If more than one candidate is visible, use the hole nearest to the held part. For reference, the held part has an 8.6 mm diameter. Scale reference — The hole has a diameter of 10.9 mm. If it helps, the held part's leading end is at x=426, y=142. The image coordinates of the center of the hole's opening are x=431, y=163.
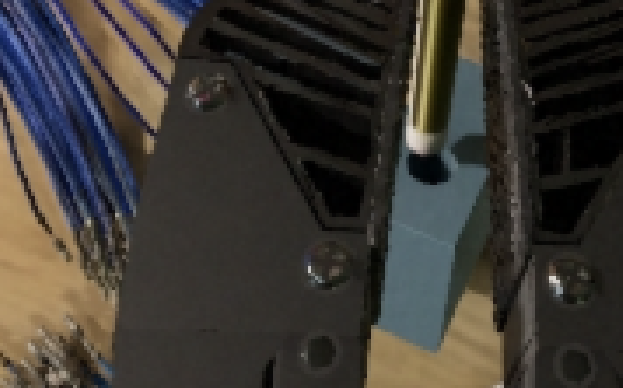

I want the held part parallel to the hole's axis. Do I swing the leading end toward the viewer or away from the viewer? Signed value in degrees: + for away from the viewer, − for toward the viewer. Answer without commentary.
+3.6
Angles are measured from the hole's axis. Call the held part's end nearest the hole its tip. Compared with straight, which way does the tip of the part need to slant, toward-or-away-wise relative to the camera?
Away from the camera
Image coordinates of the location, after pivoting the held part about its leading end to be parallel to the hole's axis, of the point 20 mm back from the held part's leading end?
x=433, y=77
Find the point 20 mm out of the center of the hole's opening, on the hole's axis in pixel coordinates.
x=439, y=102
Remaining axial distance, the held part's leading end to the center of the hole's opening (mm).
5.0 mm
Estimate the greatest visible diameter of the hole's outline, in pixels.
50
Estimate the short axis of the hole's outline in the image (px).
41
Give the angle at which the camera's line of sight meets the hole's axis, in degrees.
37.2
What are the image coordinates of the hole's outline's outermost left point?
x=406, y=160
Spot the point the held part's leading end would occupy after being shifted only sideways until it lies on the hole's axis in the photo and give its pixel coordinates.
x=433, y=149
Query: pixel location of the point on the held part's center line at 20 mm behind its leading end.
x=434, y=73
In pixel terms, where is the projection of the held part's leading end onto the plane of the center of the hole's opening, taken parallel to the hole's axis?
x=424, y=156
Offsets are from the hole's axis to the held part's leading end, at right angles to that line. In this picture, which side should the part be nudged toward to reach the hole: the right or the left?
It should be nudged toward the right.
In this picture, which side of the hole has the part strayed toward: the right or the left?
It has strayed toward the left.
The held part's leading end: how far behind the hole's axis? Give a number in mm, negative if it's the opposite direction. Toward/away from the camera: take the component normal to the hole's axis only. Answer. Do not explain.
+1.7
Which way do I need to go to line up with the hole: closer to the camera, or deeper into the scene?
Closer to the camera.
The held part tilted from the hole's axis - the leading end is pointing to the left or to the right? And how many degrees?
0.3° left
